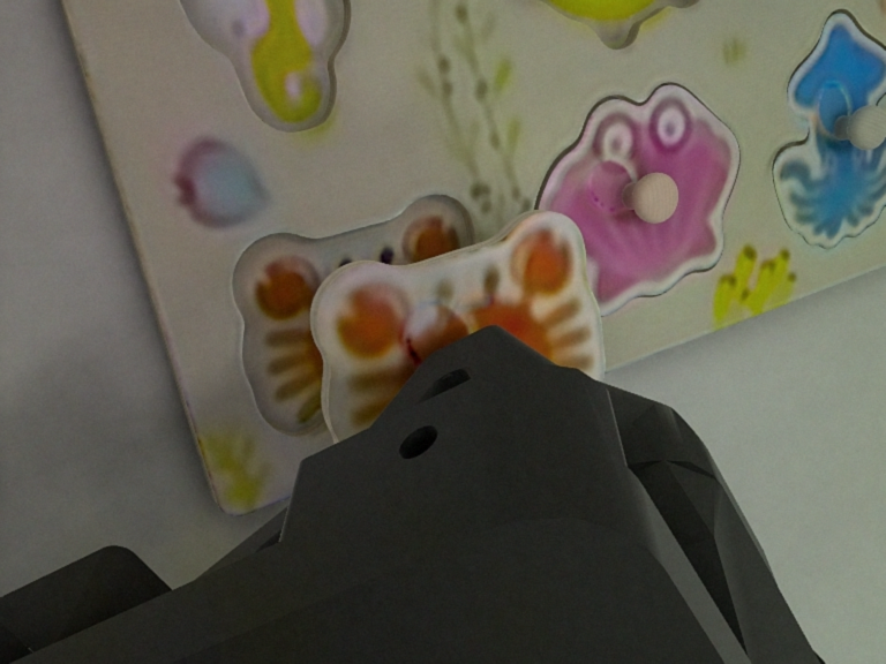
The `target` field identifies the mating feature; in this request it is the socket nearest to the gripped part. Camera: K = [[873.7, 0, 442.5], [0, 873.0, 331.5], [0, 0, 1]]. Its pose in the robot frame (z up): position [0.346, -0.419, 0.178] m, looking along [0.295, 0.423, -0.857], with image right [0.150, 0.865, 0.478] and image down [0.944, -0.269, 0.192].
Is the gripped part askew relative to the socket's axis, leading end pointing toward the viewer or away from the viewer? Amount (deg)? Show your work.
Leading end at (462, 345)
10 mm back along its center line: (489, 358)
If it were straight, that would be at (490, 357)
The difference has a component of 0.9 px toward the viewer
At about 4.62 px/mm, that's 0.9 / 4.62 = 0.2 mm
Its tail end leans asin(0.2 / 10) = 1° that way, so its leading end points away from the viewer
Answer: away, 1°
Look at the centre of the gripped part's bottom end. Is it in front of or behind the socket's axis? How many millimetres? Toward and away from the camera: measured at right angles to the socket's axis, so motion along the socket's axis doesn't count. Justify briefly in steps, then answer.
Leading end at (462, 345), socket at (371, 312)
Gap along the axis ≈ 32.1 mm
Pushed straight in, it lands at (390, 315)
Its miss has a component of 18.0 px away from the viewer
Scale that way ≈ 4.09 px/mm
Offset = 18.0 / 4.09 = 4.4 mm
Answer: behind, 4.4 mm
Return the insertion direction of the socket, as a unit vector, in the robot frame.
[0.00, 0.00, -1.00]
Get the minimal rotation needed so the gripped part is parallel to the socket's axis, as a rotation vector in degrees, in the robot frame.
[-2, 0, 0]
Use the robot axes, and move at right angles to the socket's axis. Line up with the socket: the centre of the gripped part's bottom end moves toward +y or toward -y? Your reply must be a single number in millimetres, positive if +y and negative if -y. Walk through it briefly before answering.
Move toward the bottom of the picture ≈ 1.0 mm, along [0.81, -0.59, 0.00]
Move away from the viewer ≈ -4.4 mm, along [0.59, 0.81, 0.00]
y: 1.0 × -0.59 + -4.4 × 0.81 = -4.2 mm
Answer: -4.2
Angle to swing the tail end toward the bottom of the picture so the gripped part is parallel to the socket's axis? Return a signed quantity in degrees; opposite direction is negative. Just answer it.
-1
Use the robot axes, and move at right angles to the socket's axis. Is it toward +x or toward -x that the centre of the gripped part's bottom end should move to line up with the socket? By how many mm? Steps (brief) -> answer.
Move toward the bottom of the picture ≈ 1.0 mm, along [0.81, -0.59, 0.00]
Move away from the viewer ≈ -4.4 mm, along [0.59, 0.81, 0.00]
x: 1.0 × 0.81 + -4.4 × 0.59 = -1.8 mm
Answer: -x, 1.8 mm
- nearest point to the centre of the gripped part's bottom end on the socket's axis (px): (442, 342)
